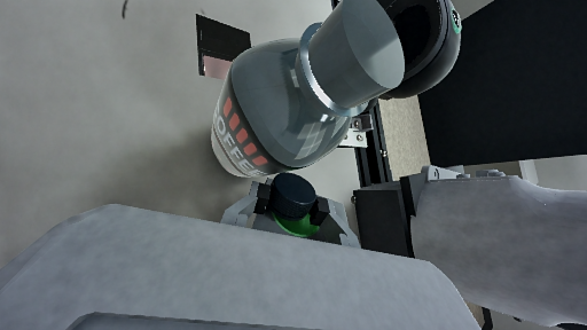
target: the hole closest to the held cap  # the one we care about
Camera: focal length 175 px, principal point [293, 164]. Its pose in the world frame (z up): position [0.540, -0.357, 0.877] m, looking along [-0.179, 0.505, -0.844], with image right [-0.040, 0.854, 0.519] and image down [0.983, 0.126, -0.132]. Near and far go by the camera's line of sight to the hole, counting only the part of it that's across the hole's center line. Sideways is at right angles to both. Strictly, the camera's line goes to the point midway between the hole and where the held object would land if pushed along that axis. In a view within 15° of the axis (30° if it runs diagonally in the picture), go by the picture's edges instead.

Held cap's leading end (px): [287, 202]
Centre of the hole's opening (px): [296, 212]
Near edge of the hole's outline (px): [287, 229]
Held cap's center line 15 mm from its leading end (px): [293, 189]
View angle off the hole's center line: 45°
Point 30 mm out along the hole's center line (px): [311, 188]
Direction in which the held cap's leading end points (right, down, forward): [-0.39, 0.79, 0.47]
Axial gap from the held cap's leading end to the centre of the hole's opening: 4.3 mm
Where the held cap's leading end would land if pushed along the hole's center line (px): [285, 205]
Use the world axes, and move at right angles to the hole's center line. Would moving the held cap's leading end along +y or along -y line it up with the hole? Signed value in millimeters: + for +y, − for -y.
8.6
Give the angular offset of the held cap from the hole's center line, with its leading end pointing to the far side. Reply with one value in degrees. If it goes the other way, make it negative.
-4
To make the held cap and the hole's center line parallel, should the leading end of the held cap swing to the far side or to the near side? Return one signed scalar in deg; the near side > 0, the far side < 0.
-4
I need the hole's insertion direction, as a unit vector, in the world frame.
[0.67, 0.05, -0.74]
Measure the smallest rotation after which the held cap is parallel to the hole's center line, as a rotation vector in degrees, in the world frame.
[2, 3, 2]
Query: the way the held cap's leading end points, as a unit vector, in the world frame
[0.71, 0.01, -0.70]
